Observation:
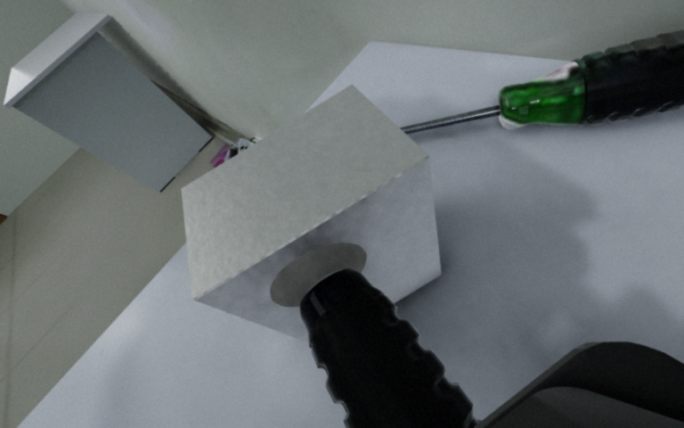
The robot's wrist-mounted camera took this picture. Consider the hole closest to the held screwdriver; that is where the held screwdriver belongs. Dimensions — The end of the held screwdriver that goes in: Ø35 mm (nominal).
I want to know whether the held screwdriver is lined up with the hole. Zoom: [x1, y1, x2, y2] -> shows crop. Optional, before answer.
[240, 170, 490, 420]
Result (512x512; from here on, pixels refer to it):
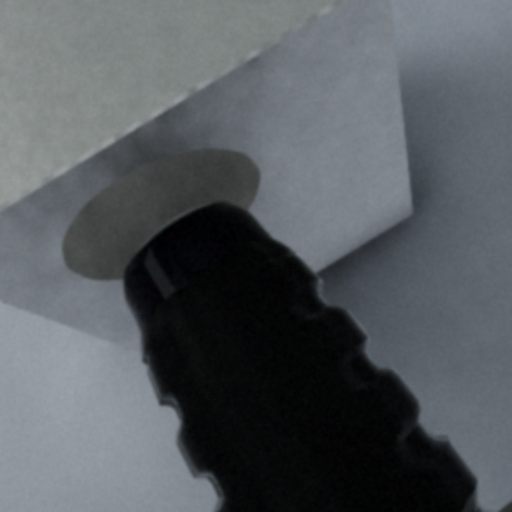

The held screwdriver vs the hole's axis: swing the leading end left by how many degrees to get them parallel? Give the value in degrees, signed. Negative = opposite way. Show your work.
Leading end at [174, 232]
30 mm back along its center line: [269, 380]
If it were straight, that would be at [245, 391]
The difference has a component of 27.3 px right
At about 6.31 px/mm, that's 27.3 / 6.31 = 4.3 mm
Its rear end leans asin(4.3 / 30) = 8° that way, so its leading end points left
Answer: -8

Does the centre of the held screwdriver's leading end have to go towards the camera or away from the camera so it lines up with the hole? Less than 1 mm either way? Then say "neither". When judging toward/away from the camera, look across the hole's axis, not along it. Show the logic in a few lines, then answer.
Leading end at [174, 232], hole at [166, 219]
Gap along the axis ≈ 1.3 mm
Pushed straight in, it lands at [171, 227]
Its miss has a component of 8.8 px away from the camera
Scale that way ≈ 2.53 px/mm
Offset = 8.8 / 2.53 = 3.5 mm
Answer: Towards

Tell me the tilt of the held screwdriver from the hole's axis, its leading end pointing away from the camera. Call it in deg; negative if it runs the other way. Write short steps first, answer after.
If it were straight, the held screwdriver would be seen about 63° from end-on
It's seen about 70° from end-on
Its rear end leans 70 - 63 = 7° away from the camera, so its leading end points towards the camera
Answer: -7

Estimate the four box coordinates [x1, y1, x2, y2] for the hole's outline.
[62, 149, 259, 280]

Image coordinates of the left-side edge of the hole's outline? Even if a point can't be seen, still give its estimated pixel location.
[67, 267]

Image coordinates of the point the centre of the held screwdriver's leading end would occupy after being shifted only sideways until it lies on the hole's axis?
[169, 225]

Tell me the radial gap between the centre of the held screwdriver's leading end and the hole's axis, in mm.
3.5 mm
